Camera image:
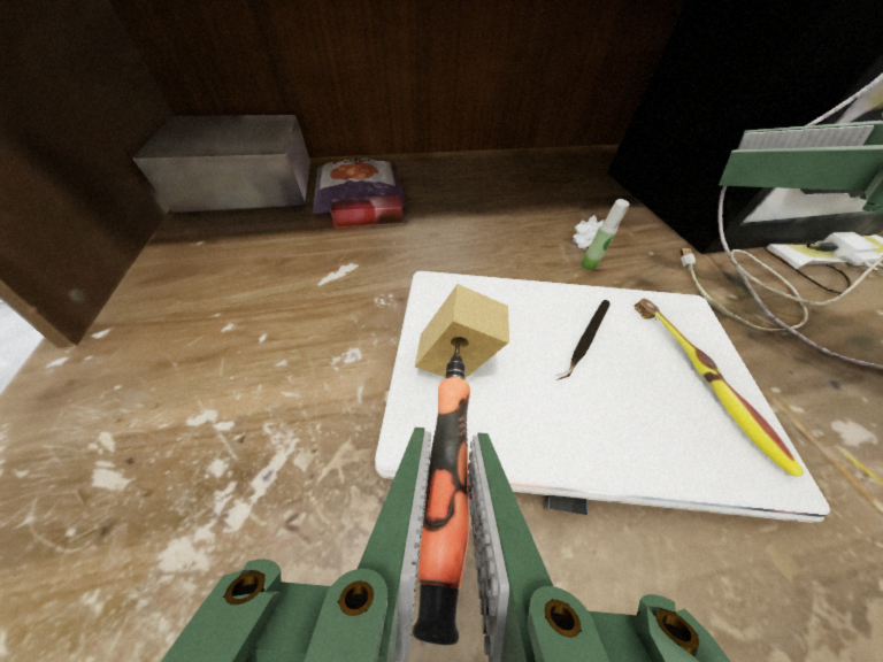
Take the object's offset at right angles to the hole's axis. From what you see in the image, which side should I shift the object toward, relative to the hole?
The right
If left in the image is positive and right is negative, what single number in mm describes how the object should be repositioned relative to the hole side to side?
-1 mm
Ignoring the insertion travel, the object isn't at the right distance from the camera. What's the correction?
Move it farther from the camera.
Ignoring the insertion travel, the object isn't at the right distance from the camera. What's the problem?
It's too close to the camera.
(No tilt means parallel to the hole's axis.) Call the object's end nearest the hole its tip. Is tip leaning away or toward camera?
away
